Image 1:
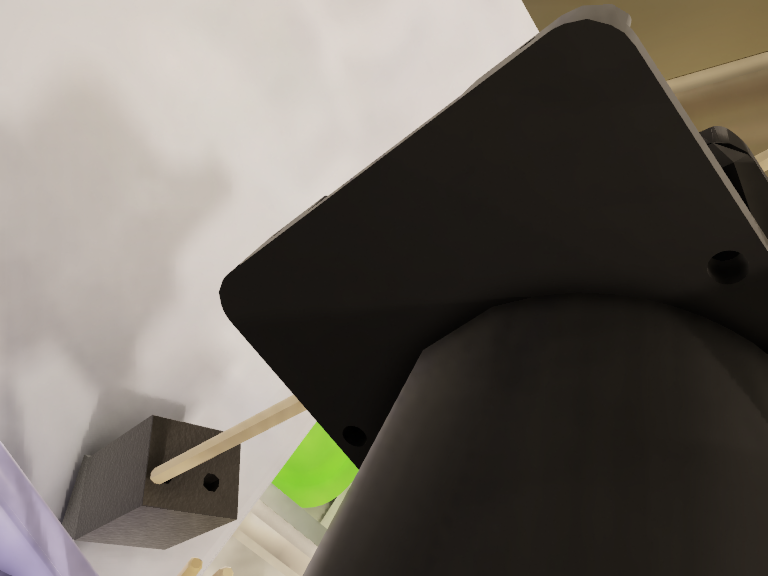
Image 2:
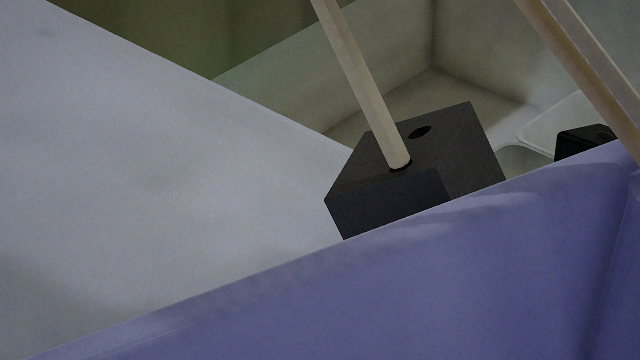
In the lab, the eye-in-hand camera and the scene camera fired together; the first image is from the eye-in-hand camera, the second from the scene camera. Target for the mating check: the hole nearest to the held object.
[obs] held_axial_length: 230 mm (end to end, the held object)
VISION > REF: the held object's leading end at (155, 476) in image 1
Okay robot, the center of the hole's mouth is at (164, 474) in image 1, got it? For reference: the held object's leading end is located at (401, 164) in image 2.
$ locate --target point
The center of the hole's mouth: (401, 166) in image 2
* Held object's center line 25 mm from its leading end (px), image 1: (194, 456)
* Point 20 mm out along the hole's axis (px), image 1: (191, 459)
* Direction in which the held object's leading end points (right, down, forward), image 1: [-0.73, 0.44, 0.52]
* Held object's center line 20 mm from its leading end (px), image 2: (371, 101)
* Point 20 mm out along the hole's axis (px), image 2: (371, 105)
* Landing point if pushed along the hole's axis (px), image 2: (404, 171)
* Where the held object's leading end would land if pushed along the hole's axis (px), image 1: (153, 478)
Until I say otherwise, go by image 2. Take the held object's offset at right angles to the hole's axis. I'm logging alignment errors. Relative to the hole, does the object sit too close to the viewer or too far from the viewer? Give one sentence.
It sits too close to the viewer.
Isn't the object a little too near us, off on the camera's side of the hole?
Yes
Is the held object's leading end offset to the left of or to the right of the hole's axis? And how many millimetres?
0.2 mm right
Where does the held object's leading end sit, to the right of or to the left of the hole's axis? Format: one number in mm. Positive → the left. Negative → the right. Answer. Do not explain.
-0.2
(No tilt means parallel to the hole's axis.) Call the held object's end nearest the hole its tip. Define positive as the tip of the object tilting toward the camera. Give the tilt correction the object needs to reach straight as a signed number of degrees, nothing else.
-4
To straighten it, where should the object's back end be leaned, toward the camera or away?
It should be leaned toward the camera.
